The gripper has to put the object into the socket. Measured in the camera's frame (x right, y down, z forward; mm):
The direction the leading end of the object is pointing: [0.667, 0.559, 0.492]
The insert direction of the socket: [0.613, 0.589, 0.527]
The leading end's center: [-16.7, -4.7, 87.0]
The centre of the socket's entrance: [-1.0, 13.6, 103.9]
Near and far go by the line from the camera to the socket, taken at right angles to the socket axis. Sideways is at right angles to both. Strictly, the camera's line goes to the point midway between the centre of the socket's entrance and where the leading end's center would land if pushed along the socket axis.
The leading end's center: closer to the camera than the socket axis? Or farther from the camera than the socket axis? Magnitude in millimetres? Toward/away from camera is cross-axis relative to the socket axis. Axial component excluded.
closer, 2 mm
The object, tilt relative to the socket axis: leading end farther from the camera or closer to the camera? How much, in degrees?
closer, 3°
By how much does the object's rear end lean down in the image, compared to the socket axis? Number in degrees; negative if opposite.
3
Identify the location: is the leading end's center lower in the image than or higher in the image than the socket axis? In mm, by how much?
higher, 2 mm
